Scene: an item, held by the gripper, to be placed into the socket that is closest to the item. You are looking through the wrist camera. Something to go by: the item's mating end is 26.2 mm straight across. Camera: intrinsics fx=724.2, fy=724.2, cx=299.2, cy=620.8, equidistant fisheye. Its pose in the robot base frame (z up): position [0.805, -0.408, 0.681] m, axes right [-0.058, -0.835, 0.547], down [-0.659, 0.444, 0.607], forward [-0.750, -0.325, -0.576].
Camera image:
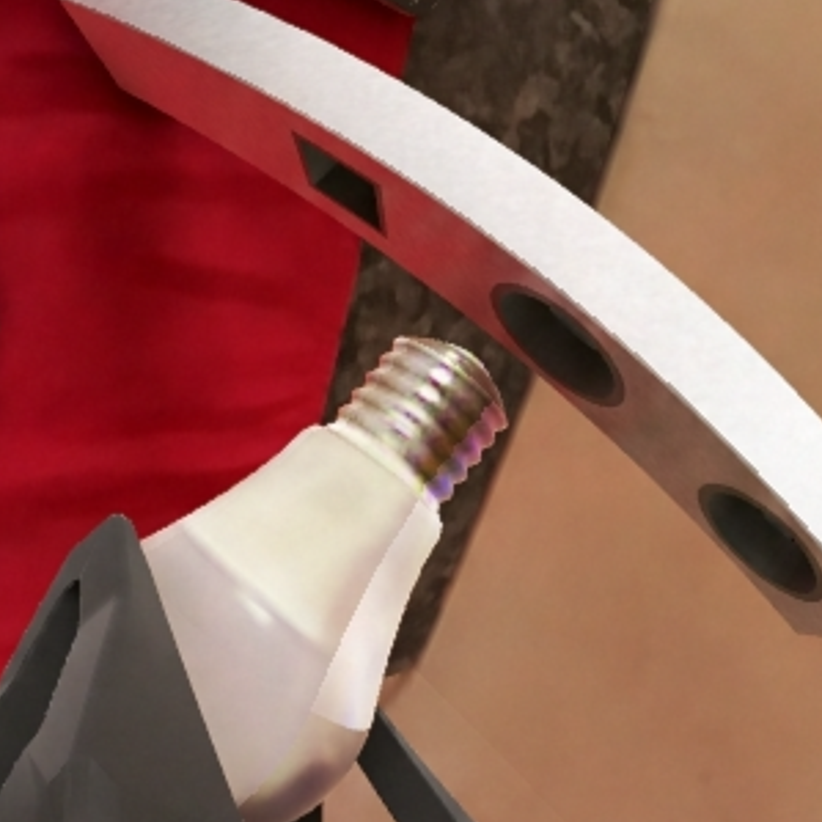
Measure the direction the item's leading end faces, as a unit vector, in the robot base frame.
[0.58, -0.81, -0.06]

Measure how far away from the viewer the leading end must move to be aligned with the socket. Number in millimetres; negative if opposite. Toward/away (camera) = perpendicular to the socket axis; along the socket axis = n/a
+2

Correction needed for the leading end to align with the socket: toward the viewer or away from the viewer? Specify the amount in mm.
2 mm away

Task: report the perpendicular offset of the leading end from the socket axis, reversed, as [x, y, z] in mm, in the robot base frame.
[-6.5, -4.3, 7.2]

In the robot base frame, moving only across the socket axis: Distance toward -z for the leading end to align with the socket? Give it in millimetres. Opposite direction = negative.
-7

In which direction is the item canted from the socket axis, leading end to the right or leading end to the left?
Left

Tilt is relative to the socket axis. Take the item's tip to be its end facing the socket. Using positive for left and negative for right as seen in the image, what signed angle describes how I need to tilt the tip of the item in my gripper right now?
-4°
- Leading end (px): [468, 360]
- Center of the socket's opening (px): [556, 346]
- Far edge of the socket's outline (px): [538, 362]
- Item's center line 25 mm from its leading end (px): [388, 462]
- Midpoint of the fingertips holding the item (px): [219, 610]
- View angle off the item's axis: 74 degrees
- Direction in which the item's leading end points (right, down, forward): [0.61, -0.78, -0.14]
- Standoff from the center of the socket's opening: 15 mm
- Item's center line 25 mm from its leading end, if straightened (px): [381, 456]
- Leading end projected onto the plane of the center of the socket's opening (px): [518, 307]
